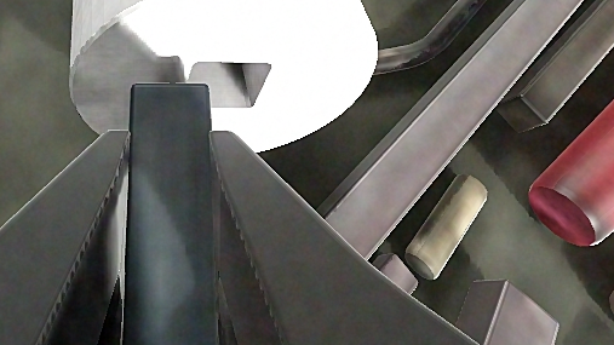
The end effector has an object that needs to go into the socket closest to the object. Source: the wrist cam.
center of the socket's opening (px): (224, 86)
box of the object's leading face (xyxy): [130, 80, 210, 107]
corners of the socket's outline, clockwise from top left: (193, 61), (273, 63), (252, 108), (178, 107)
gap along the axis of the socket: 3.8 mm
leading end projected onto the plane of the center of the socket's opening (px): (167, 69)
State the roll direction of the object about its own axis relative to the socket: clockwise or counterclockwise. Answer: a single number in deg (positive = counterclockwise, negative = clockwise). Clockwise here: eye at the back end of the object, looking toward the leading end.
+10
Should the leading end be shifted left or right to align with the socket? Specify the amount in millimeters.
right, 7.5 mm
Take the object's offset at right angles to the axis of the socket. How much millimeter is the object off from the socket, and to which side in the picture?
7.5 mm to the left
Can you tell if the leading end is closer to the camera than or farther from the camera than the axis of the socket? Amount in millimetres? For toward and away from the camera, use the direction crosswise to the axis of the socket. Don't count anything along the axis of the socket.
closer, 5.9 mm
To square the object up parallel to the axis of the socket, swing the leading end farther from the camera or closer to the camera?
farther
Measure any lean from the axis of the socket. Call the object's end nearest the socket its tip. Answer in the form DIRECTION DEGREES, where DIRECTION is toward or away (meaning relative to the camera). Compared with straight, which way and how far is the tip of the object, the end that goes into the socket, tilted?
toward 12
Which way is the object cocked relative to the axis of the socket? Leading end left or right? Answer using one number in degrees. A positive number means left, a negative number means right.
-6
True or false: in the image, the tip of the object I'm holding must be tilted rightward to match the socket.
False
